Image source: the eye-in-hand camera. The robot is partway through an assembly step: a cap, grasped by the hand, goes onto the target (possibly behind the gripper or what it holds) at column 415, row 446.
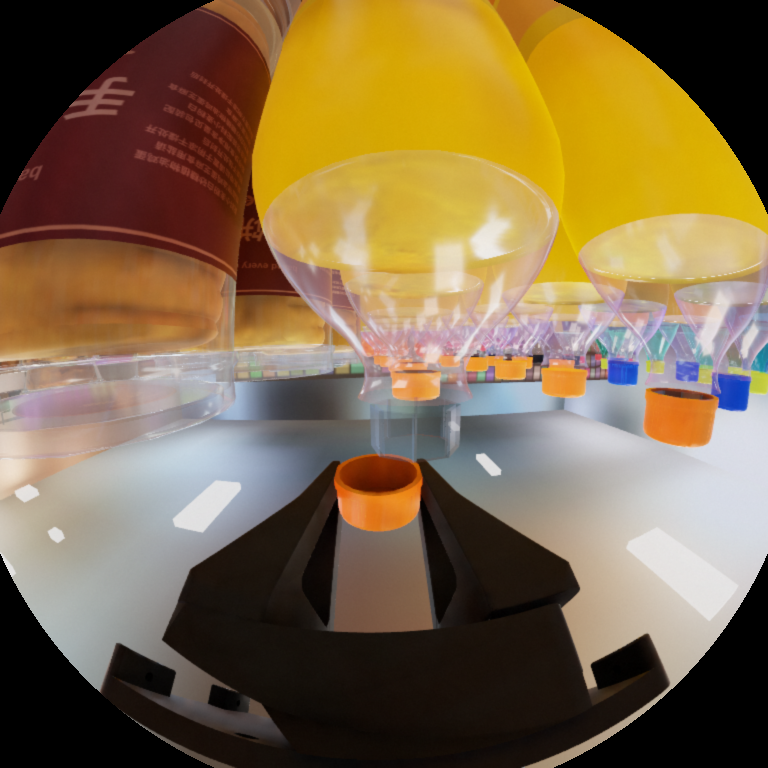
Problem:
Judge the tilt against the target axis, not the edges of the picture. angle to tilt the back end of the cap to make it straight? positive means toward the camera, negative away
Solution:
+3.9°
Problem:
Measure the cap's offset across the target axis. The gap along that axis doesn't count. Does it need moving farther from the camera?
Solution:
No.
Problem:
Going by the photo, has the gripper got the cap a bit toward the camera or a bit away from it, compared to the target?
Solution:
A bit away from the camera, 13 mm.
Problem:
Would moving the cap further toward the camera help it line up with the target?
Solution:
Yes
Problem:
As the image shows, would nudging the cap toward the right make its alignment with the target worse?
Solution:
No
